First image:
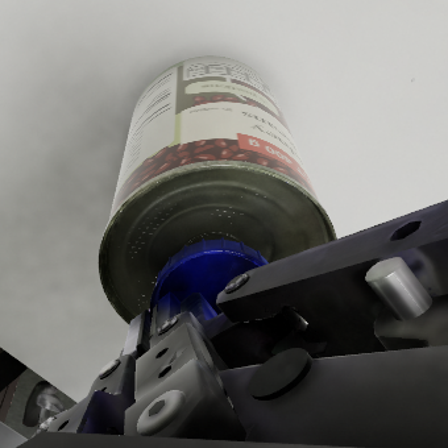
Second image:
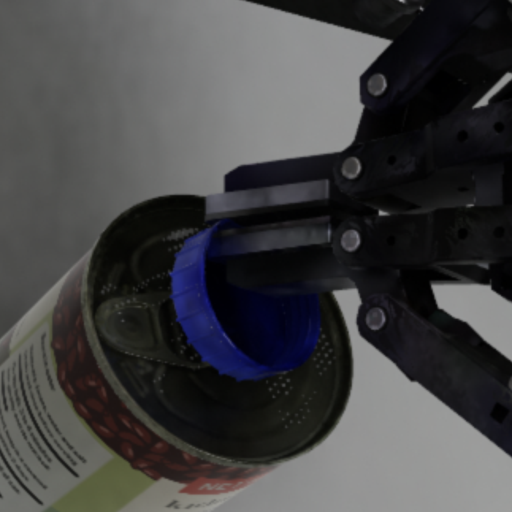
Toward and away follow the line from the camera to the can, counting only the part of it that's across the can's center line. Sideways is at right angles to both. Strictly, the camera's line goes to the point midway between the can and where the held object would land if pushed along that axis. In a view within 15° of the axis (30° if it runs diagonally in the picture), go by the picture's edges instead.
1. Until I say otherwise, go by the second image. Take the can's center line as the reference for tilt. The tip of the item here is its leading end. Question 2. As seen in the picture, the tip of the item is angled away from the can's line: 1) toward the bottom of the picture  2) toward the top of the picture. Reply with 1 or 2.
2
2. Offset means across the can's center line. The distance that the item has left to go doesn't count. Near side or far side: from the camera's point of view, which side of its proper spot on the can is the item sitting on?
Near side
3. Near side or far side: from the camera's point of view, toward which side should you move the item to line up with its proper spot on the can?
Far side
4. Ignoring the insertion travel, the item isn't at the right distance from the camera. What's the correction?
Move it farther from the camera.
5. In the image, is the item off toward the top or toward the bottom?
Top
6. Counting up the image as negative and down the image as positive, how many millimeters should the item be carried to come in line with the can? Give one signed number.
+3.7 mm
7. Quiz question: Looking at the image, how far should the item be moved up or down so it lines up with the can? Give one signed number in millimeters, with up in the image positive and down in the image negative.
-3.7 mm
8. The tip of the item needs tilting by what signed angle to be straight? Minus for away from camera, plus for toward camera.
-6°
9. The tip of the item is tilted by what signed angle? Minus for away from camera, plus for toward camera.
+6°
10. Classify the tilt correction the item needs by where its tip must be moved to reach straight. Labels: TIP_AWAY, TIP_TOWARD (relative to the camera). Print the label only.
TIP_AWAY
